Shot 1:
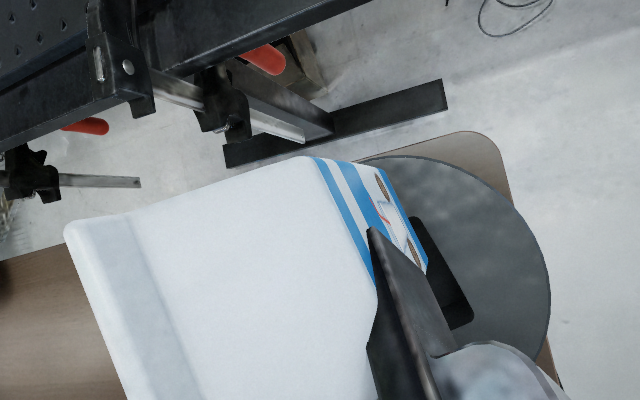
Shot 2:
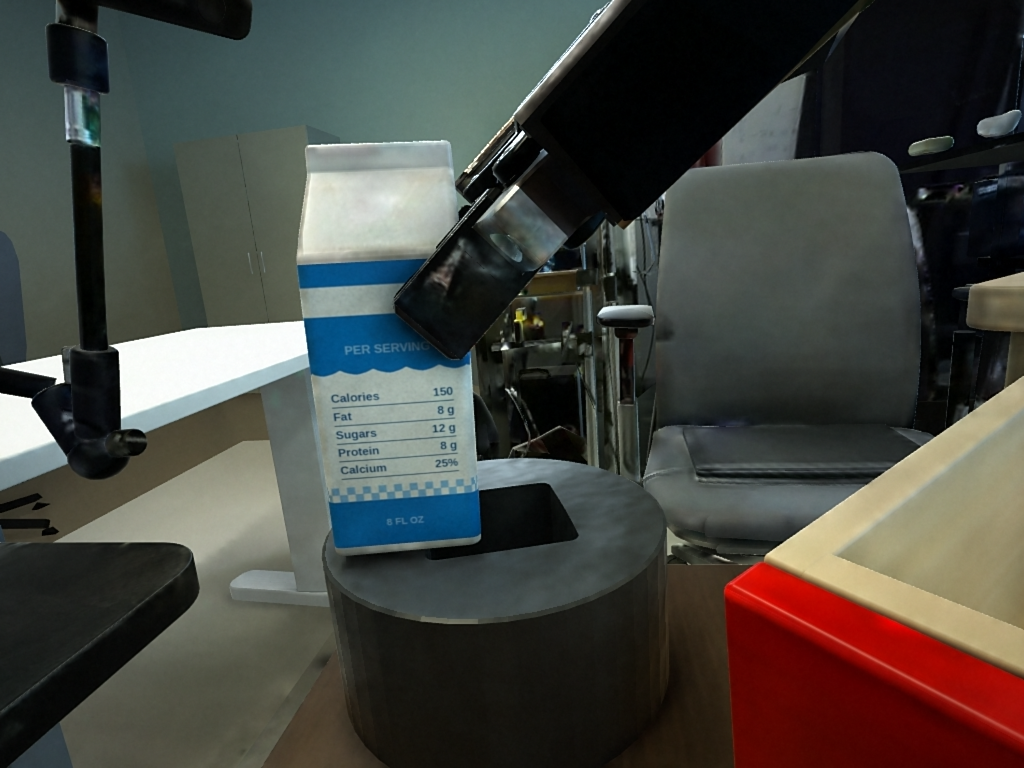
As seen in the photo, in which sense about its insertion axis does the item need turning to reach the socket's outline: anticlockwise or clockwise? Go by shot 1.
anticlockwise
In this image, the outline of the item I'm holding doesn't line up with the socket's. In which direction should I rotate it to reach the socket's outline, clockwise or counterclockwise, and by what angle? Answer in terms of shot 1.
Counterclockwise, 3.7°.
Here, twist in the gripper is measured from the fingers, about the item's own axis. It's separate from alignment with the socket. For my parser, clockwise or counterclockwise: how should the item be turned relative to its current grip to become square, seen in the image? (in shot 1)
counterclockwise
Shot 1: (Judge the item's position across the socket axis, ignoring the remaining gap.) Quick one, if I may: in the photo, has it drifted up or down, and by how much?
Up, 21 mm
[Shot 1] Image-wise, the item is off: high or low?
High
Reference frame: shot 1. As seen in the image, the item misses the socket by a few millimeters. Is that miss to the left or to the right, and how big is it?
To the left, 13 mm
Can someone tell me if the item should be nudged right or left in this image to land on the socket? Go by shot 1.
It should be nudged right.
